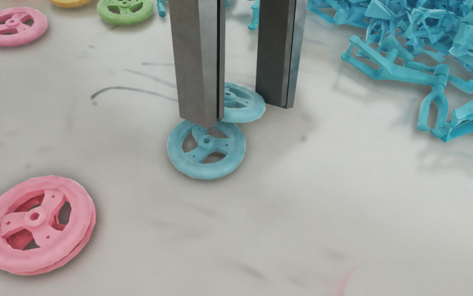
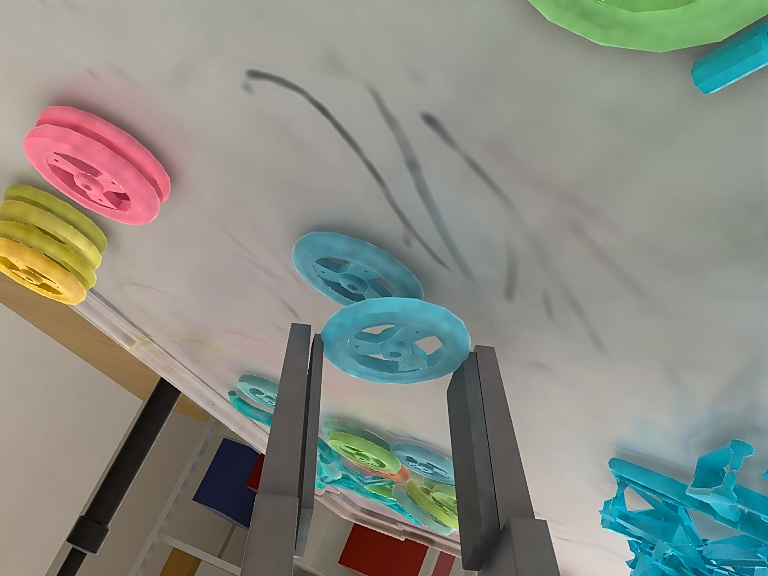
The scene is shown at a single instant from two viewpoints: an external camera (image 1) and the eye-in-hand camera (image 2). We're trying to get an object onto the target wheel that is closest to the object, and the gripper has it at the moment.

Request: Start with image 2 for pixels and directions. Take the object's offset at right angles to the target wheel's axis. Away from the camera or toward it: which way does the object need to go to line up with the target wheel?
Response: away

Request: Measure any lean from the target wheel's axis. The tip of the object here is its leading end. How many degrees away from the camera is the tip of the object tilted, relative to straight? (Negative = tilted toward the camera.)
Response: 13°

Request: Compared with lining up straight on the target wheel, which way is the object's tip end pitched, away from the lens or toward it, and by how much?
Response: Away from the lens, 13°

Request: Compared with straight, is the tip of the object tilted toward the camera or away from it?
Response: The tip is tilted 13° away from the camera.

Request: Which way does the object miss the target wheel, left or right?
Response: right

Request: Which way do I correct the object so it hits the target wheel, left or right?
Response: left

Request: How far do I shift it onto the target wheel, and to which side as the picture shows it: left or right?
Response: 12.5 mm to the left

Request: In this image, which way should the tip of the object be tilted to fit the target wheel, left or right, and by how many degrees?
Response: Right, 18 degrees

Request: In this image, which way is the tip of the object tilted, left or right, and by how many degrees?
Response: Left, 18 degrees
